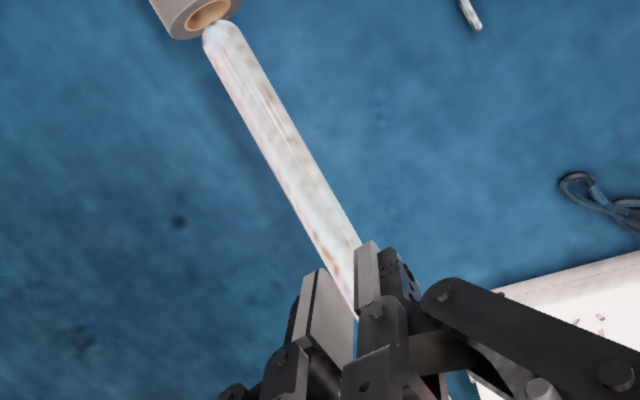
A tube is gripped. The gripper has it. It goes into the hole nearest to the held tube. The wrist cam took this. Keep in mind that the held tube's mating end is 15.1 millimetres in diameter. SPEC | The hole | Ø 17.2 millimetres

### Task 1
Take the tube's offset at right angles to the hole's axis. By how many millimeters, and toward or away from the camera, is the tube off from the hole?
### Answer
2.8 mm toward the camera.
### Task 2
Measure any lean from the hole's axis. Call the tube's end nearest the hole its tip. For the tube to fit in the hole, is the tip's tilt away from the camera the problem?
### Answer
Yes
